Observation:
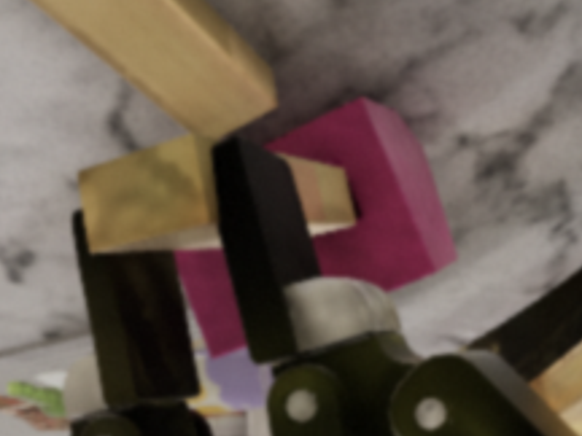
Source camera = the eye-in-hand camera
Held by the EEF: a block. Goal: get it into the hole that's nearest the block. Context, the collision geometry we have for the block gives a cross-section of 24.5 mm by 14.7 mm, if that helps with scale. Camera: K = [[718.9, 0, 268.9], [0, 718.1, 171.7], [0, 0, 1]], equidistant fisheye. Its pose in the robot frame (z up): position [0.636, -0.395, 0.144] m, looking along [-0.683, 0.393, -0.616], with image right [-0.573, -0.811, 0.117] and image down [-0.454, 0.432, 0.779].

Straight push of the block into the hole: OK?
Not yet. Swing the block's back end 3 degrees toward the bottom of the picture, pivoting on its leading end. Twist it 10 degrees anticlockwise, as seen from its back end. Shift the block 0.16 cm away from the viewer. Then guide it straight in.
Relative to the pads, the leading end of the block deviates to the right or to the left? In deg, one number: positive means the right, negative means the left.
0
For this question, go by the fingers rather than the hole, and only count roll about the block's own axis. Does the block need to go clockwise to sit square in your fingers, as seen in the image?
No
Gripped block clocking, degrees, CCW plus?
-7°
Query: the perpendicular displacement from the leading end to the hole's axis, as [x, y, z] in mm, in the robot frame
[0.4, 1.4, -0.6]
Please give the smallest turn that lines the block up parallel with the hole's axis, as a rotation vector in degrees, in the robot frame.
[0, -3, 0]
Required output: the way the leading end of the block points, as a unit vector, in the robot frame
[-0.89, 0.05, -0.45]
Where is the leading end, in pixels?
[306, 207]
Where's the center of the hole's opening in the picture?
[307, 206]
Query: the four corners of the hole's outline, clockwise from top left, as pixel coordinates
[254, 197], [338, 157], [363, 216], [276, 254]
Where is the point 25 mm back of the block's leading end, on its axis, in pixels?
[264, 204]
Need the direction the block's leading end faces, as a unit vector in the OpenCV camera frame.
[0.42, 0.07, 0.91]
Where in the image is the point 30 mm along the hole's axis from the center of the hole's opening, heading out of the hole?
[259, 210]
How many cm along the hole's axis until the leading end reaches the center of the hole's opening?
0.47 cm
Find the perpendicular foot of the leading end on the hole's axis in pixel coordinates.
[300, 207]
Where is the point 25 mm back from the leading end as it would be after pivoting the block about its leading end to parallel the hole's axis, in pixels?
[266, 210]
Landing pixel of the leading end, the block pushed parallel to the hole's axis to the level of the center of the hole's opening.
[312, 207]
